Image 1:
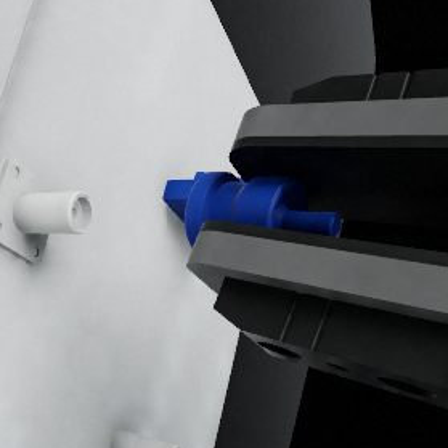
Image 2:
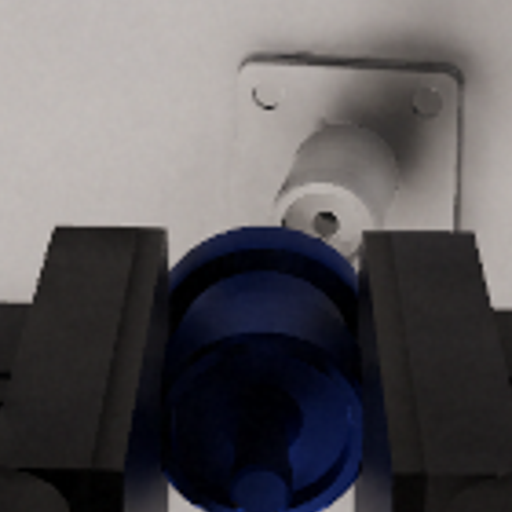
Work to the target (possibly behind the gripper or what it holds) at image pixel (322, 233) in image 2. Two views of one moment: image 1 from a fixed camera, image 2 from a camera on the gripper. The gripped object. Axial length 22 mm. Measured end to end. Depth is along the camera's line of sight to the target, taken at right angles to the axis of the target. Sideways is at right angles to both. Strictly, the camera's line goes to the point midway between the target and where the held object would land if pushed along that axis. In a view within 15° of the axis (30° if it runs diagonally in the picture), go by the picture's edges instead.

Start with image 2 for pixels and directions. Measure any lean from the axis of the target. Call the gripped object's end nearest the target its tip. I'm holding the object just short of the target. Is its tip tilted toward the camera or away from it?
Toward the camera.

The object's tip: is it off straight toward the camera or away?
Toward, by 3°.

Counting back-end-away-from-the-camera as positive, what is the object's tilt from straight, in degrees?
3 degrees

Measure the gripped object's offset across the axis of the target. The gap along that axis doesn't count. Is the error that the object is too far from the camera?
No

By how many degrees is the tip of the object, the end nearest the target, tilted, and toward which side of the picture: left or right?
10° to the left

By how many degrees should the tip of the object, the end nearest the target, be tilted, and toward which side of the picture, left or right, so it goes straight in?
10° to the right

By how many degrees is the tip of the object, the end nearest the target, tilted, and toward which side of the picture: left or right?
10° to the left

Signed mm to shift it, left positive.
-1.3 mm

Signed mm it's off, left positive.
1.3 mm

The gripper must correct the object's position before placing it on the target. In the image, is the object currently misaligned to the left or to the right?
To the left
